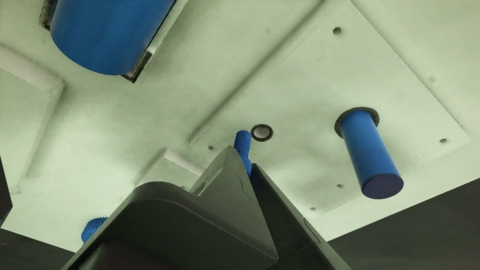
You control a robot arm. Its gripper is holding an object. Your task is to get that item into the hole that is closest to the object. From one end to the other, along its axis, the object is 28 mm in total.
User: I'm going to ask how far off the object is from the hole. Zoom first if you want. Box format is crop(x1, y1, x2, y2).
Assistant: crop(210, 80, 310, 180)
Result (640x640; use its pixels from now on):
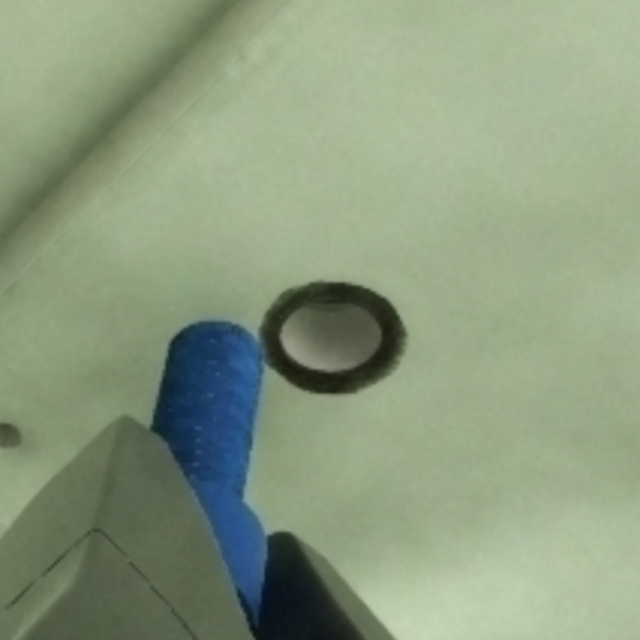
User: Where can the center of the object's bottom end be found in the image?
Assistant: [216, 357]
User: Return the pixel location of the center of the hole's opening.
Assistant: [331, 339]
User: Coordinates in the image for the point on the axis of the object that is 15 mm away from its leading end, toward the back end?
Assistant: [191, 487]
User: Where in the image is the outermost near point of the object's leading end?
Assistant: [216, 319]
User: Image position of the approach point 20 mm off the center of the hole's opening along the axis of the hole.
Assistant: [331, 509]
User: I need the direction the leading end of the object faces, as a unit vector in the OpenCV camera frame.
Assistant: [0.13, -0.64, 0.76]
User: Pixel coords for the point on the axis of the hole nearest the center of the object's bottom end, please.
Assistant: [331, 401]
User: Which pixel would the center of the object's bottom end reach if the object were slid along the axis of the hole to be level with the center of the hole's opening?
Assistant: [220, 296]
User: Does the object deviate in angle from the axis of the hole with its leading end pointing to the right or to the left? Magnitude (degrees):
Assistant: Right, 4.2°
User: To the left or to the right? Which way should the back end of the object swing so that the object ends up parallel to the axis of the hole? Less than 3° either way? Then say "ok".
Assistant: Right
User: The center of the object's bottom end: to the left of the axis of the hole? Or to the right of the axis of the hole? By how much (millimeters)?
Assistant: Left, 9.5 mm
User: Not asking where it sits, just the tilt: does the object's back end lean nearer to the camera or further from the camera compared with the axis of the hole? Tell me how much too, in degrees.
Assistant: Nearer, 1.4°
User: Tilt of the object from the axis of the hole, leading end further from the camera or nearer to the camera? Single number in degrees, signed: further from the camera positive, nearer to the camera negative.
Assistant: 1.4
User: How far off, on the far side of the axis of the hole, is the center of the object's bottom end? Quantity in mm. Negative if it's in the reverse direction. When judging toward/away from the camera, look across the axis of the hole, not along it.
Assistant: -4.4
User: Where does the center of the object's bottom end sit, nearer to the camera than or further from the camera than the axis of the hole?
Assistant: Nearer
